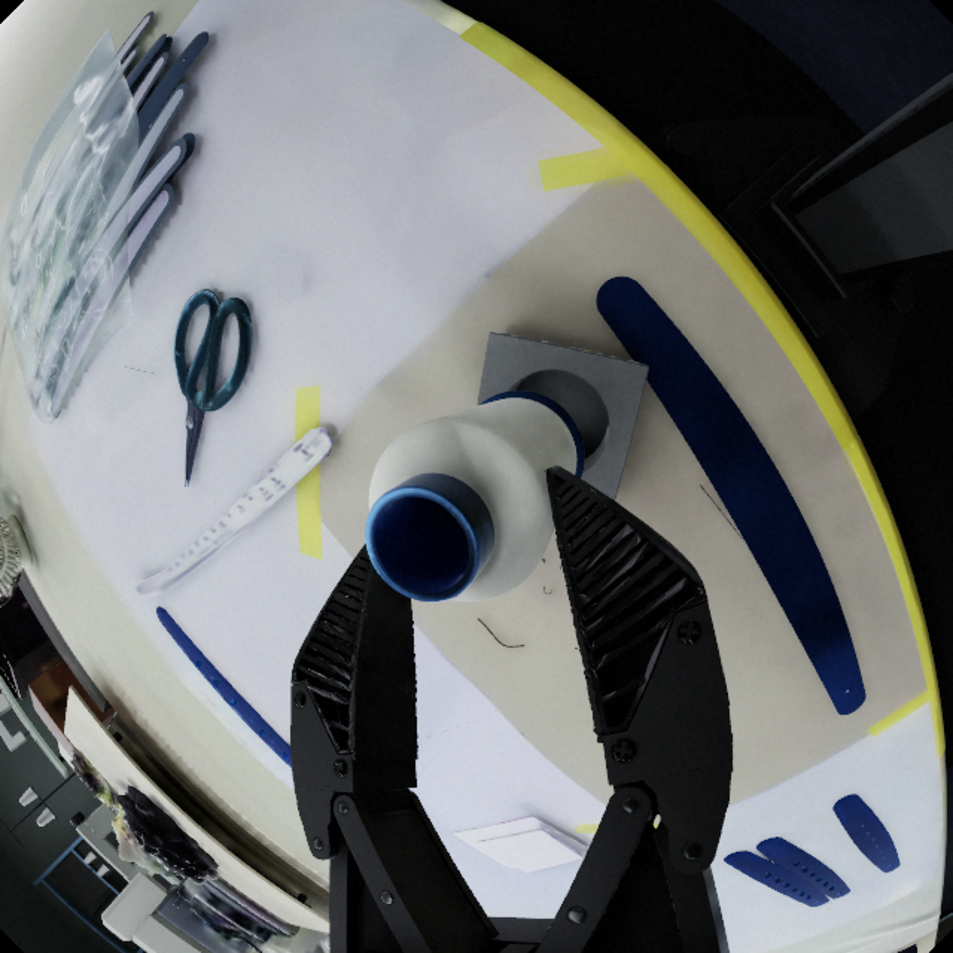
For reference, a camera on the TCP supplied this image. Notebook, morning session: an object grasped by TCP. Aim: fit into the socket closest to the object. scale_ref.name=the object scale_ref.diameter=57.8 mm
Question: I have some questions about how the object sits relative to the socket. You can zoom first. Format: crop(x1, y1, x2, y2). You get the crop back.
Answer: crop(340, 290, 730, 680)
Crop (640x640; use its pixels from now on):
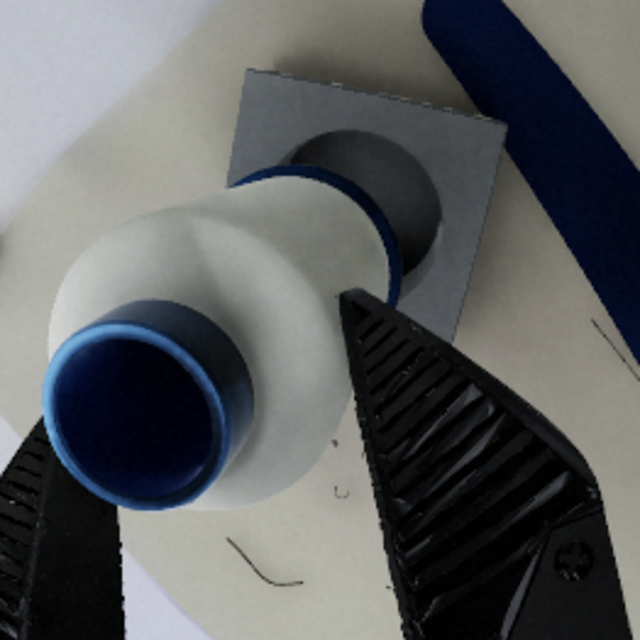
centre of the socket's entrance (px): x=349, y=223
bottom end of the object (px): x=297, y=269
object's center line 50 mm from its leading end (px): x=248, y=314
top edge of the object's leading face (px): x=300, y=163

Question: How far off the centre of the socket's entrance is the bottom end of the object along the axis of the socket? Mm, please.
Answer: Hard to tell from nearly end-on: roughly 23 to 47 mm. A side view would settle it.
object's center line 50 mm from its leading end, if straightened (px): x=257, y=325
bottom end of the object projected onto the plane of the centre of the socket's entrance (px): x=315, y=243

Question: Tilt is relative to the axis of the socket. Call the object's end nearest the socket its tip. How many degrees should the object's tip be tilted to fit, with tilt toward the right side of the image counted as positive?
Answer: -2.3°

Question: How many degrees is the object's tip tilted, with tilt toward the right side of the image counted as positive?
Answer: 2.3°

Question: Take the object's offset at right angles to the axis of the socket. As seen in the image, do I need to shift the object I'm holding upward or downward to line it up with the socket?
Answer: upward

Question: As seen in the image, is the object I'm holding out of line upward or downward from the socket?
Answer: downward

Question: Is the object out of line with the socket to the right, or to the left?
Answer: left

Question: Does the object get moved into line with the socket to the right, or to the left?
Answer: right

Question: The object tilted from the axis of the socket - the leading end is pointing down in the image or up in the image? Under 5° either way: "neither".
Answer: neither

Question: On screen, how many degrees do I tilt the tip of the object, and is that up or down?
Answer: 2.6°, up
